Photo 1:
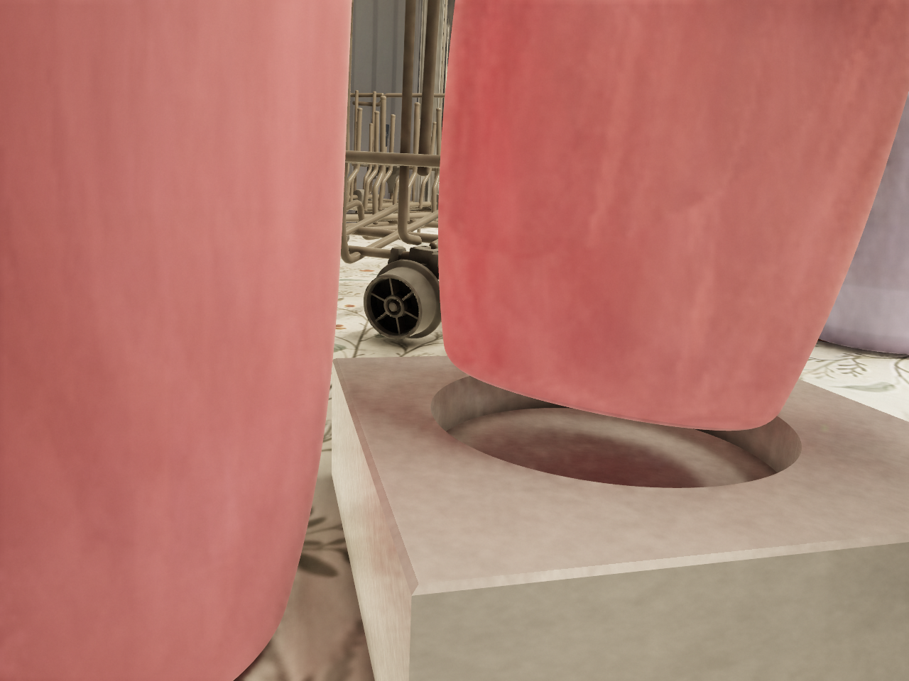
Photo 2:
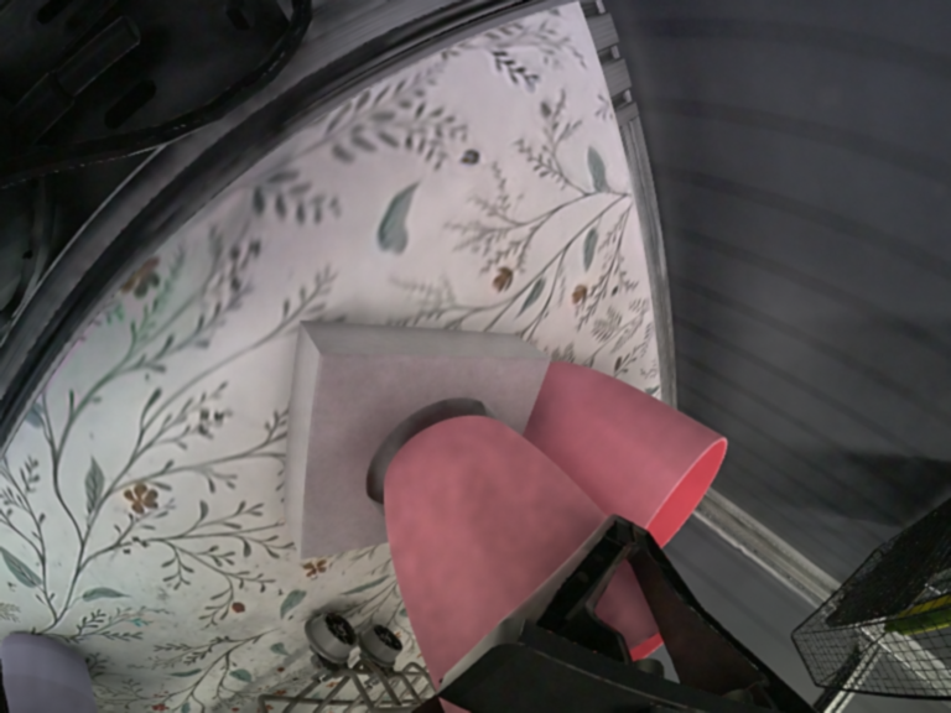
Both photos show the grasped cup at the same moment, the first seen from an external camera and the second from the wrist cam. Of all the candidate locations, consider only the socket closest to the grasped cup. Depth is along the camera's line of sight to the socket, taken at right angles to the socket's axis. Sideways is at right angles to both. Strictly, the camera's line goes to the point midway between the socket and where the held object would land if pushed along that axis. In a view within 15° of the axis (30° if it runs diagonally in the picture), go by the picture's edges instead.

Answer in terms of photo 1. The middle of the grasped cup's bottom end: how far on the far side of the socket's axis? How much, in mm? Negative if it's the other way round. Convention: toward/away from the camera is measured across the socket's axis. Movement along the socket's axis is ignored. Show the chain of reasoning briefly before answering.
Photo 1: leading end at (600, 392), socket at (606, 412)
Photo 2: leading end at (450, 466), socket at (437, 464)
Let g be the gap along the axis, d the offset away from photo 1's camera, and s the offset to the right in photo 1
s ≈ -1.5 mm
In photo 1 it looks 3.5 mm out along the axis: 0.95 g + 0.3 d = 3.5
In photo 2 it looks 3.3 mm across the axis (right is positive): -0.95 d - 0.32 s = 3.3
Solving: g = 4.6 mm, d = -3.0 mm
Final answer: -3.0

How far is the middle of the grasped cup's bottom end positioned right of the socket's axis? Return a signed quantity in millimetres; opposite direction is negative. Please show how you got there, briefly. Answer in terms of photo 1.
Leading end at (600, 392), socket at (606, 412)
Gap along the axis ≈ 4.6 mm
Pushed straight in, it lands at (598, 416)
Its miss has a component of 8.1 px left
Scale that way ≈ 5.54 px/mm
Offset = 8.1 / 5.54 = 1.5 mm
Final answer: -1.5

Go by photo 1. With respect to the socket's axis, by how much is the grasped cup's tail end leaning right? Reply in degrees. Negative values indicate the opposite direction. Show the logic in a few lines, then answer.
Leading end at (600, 392)
50 mm back along its center line: (654, 113)
If it were straight, that would be at (627, 103)
The difference has a component of 28.6 px right
At about 6.05 px/mm, that's 28.6 / 6.05 = 4.7 mm
Its tail end leans asin(4.7 / 50) = 5° that way, so its leading end points left
Final answer: 5

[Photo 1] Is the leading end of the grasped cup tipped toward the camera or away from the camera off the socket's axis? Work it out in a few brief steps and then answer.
If it were straight, the grasped cup would be seen about 74° from end-on
It's seen about 83° from end-on
Its tail end leans 83 - 74 = 9° away from the camera, so its leading end points toward the camera
Final answer: toward

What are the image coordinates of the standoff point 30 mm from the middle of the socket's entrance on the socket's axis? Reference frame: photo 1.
(622, 251)

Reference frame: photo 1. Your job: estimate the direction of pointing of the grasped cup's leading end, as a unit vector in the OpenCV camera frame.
[-0.17, 0.98, 0.10]

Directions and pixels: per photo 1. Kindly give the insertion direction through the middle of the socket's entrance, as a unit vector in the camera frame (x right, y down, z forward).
[-0.04, 0.97, 0.22]

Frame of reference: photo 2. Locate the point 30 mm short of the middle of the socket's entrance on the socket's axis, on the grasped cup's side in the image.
(478, 510)

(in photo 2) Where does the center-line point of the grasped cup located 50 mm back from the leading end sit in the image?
(503, 562)

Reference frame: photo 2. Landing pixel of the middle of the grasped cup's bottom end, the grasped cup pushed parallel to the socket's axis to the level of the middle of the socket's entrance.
(444, 460)

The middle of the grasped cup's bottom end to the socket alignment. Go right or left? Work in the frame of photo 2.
left

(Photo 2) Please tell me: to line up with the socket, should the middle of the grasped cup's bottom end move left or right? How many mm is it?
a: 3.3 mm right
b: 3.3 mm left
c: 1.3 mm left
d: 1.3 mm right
b
